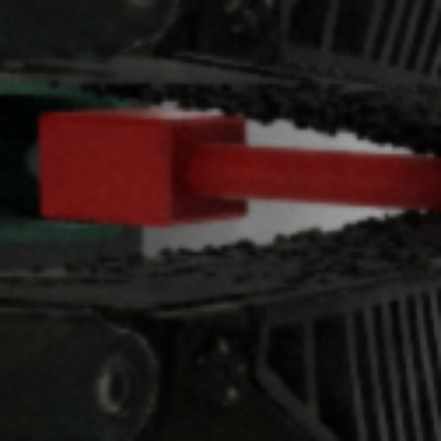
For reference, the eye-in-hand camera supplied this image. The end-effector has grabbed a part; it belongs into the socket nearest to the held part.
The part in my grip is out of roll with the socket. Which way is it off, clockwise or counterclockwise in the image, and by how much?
Counterclockwise, by 5°.
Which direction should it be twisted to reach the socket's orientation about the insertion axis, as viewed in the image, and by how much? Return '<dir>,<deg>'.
clockwise,5
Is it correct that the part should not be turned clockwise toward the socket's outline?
No
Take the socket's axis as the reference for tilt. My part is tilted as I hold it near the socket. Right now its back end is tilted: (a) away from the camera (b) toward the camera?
a
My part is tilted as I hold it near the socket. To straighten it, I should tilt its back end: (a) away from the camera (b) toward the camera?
b
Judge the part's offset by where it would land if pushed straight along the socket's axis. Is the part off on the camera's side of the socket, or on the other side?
the camera's side
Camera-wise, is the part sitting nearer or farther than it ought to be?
nearer
